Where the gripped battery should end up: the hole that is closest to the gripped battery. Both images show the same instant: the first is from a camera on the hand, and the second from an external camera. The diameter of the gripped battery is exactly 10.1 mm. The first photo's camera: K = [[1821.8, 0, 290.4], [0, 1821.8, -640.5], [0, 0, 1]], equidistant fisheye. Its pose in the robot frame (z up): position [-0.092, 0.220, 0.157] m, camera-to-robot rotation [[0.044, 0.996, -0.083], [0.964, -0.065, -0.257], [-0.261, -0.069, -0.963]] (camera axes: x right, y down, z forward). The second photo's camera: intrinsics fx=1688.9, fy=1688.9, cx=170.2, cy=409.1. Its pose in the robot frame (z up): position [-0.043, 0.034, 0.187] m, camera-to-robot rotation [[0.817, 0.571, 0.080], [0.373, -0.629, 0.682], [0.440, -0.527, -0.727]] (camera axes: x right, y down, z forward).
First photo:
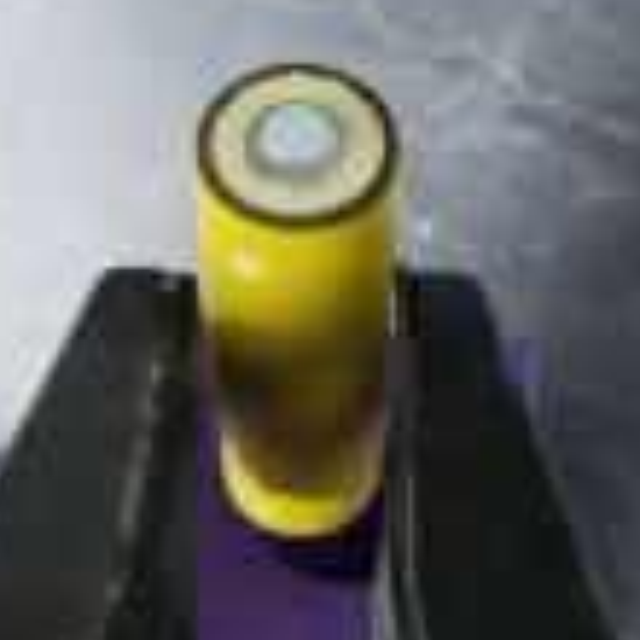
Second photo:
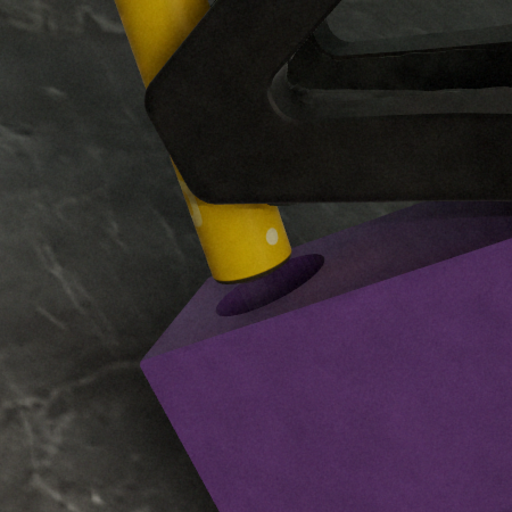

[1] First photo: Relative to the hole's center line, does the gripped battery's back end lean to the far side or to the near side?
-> near side
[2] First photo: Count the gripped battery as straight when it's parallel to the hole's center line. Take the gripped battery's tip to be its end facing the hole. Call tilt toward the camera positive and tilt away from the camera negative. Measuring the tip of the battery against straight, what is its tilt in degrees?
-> -8°
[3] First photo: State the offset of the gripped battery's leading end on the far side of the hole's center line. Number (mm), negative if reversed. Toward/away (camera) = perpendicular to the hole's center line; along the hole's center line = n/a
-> -0.4
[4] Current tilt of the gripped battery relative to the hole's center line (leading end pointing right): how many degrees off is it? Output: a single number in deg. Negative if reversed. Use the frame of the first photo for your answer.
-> 0
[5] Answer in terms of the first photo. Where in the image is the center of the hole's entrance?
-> (352, 491)
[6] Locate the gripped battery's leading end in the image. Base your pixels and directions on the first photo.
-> (302, 475)
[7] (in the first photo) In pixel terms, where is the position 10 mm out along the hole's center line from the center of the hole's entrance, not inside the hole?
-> (353, 416)
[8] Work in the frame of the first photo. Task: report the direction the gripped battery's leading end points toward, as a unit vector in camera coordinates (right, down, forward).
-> [0.01, 0.84, 0.53]
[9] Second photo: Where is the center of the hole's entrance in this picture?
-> (269, 284)
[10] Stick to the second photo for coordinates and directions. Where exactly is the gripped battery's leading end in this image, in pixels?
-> (255, 272)
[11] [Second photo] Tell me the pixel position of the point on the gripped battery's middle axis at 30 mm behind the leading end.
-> (174, 37)
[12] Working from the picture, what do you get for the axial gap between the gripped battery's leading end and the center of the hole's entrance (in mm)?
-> 3.1 mm
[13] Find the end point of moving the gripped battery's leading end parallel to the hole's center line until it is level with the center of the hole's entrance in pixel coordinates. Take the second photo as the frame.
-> (266, 294)
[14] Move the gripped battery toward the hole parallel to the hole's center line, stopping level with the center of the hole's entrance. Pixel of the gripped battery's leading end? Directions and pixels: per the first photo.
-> (303, 496)
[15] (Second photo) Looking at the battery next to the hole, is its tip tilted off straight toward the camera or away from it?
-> Its tip is tilted off away from the camera.
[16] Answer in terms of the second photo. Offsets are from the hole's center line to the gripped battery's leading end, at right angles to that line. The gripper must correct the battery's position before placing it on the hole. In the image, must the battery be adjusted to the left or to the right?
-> To the right
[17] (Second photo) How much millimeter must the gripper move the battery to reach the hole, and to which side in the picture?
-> 0.9 mm to the right
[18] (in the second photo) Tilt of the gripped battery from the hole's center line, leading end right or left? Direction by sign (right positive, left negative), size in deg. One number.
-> -8
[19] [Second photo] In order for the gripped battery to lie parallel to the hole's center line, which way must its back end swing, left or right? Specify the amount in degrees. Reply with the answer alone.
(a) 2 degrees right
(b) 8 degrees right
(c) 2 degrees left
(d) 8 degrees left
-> d
